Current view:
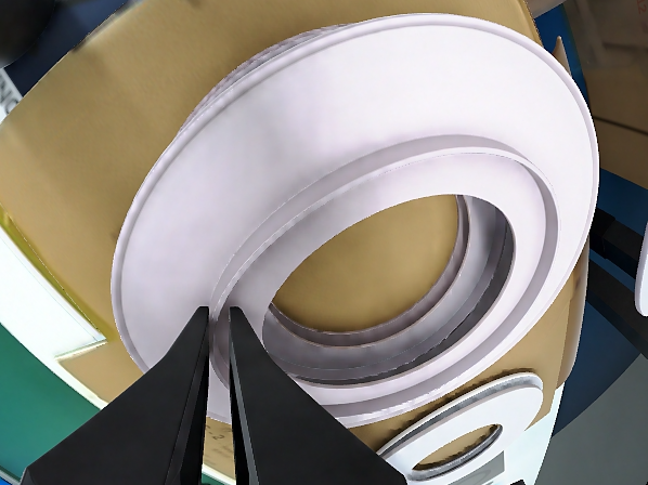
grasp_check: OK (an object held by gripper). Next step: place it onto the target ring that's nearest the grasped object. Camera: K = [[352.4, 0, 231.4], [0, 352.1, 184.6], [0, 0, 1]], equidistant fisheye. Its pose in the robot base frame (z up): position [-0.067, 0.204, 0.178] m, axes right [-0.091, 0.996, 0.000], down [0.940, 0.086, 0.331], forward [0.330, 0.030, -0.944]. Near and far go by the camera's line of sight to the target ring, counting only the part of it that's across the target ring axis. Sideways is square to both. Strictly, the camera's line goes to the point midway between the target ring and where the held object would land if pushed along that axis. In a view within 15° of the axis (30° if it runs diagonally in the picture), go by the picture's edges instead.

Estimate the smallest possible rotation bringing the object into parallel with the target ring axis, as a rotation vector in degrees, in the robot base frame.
[2, -9, 0]
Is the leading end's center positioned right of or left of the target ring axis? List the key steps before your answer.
Leading end at (399, 312), target ring at (382, 275)
Gap along the axis ≈ 24.1 mm
Pushed straight on, it lands at (377, 276)
Its miss has a component of 4.7 px left
Scale that way ≈ 2.39 px/mm
Offset = 4.7 / 2.39 = 2.0 mm
Answer: Left
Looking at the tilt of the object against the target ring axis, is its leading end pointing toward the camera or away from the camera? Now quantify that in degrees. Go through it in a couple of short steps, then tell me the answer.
If it were straight, the object would be seen about 48° from end-on
It's seen about 56° from end-on
Its rear end leans 56 - 48 = 8° away from the camera, so its leading end points toward the camera
Answer: Toward, 8°
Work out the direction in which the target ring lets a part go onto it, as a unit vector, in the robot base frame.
[0.00, 0.00, -1.00]
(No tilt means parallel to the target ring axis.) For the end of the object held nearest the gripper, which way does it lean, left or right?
left
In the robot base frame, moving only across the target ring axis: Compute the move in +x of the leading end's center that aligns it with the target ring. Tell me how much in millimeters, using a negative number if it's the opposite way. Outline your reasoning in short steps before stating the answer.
Move right ≈ 2.0 mm, along [-0.68, 0.73, 0.00]
Move away from the camera ≈ 0.9 mm, along [0.73, 0.68, 0.00]
x: 2.0 × -0.68 + 0.9 × 0.73 = -0.7 mm
Answer: -0.7
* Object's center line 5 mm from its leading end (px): (404, 322)
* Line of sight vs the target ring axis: 42°
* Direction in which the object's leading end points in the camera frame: [-0.02, -0.48, 0.88]
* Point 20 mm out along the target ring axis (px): (400, 304)
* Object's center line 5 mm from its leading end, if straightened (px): (404, 321)
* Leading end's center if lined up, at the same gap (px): (404, 310)
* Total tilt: 9°
